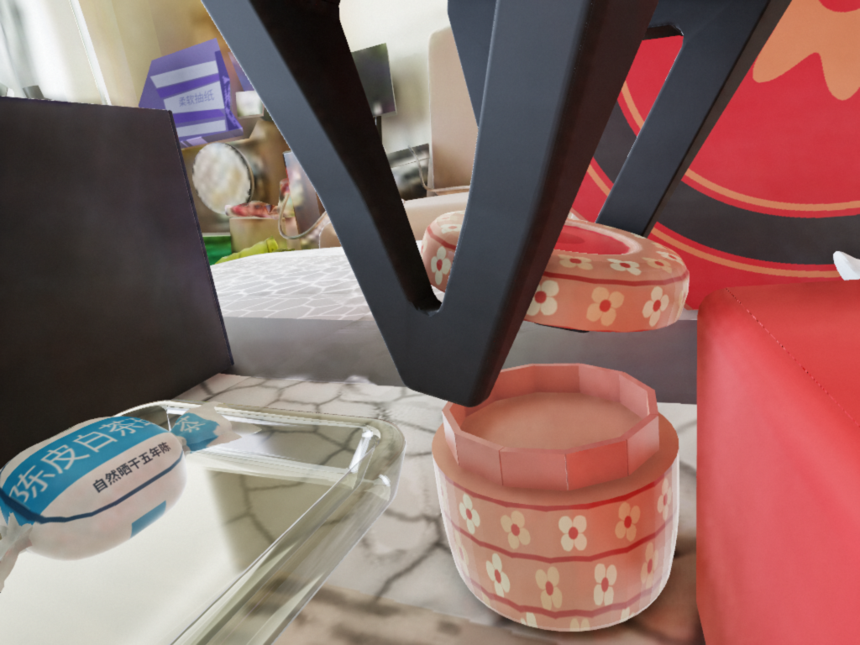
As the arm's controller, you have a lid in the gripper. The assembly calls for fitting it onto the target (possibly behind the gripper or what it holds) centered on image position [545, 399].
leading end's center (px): [545, 281]
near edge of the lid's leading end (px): [547, 325]
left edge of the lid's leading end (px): [420, 260]
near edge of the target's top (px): [549, 454]
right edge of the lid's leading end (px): [676, 302]
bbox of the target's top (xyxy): [443, 362, 657, 454]
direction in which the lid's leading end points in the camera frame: [-0.12, 0.92, 0.37]
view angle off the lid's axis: 74.8°
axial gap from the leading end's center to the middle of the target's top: 23 mm
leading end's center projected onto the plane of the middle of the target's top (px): [554, 397]
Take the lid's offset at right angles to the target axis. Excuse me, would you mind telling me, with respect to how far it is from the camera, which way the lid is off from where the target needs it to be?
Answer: Too far from the camera
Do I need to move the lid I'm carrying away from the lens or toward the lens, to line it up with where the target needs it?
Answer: I need to move it toward the lens.
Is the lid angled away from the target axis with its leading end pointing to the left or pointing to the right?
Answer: left
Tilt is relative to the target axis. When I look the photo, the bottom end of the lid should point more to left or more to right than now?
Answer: right
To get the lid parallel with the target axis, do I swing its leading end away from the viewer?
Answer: no
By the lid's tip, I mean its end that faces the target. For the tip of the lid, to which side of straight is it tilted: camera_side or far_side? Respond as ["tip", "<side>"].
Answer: ["tip", "far_side"]
